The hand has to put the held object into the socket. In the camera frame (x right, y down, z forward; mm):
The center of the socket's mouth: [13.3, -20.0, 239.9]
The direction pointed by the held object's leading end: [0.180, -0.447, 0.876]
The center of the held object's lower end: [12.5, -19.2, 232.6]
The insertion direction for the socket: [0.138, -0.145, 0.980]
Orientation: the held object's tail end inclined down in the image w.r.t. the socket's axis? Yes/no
yes

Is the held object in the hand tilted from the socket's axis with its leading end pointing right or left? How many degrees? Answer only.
right, 3°

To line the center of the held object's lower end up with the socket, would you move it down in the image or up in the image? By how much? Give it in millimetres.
down, 0.3 mm
